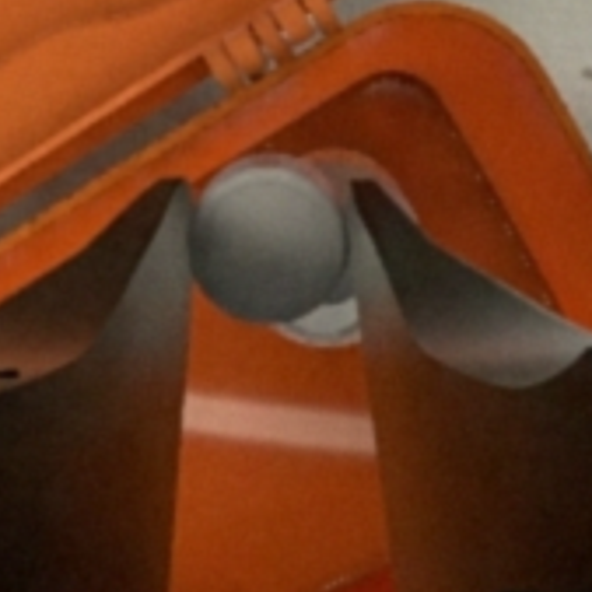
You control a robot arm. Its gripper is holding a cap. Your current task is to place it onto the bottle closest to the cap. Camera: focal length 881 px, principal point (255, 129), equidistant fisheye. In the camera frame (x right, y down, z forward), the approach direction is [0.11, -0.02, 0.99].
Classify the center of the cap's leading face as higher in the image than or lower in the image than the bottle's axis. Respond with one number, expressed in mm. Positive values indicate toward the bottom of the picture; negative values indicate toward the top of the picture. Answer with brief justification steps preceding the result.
Leading end at (270, 227), bottle at (323, 285)
Gap along the axis ≈ 6.8 mm
Pushed straight on, it lands at (273, 223)
Its miss has a component of 61.8 px toward the top of the picture
Scale that way ≈ 5.03 px/mm
Offset = 61.8 / 5.03 = 12.3 mm
Answer: -12.3
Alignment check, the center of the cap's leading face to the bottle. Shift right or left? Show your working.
Leading end at (270, 227), bottle at (323, 285)
Gap along the axis ≈ 6.8 mm
Pushed straight on, it lands at (273, 223)
Its miss has a component of 50.5 px left
Scale that way ≈ 5.1 px/mm
Offset = 50.5 / 5.1 = 9.9 mm
Answer: right
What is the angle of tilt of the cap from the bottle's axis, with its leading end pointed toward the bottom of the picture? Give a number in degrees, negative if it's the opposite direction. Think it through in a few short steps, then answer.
Leading end at (270, 227)
20 mm back along its center line: (266, 248)
If it were straight, that would be at (259, 243)
The difference has a component of 4.4 px toward the bottom of the picture
At about 5.96 px/mm, that's 4.4 / 5.96 = 0.7 mm
Its back end leans asin(0.7 / 20) = 2° that way, so its leading end points toward the top of the picture
Answer: -2
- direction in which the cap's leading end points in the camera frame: [0.05, -0.06, 1.00]
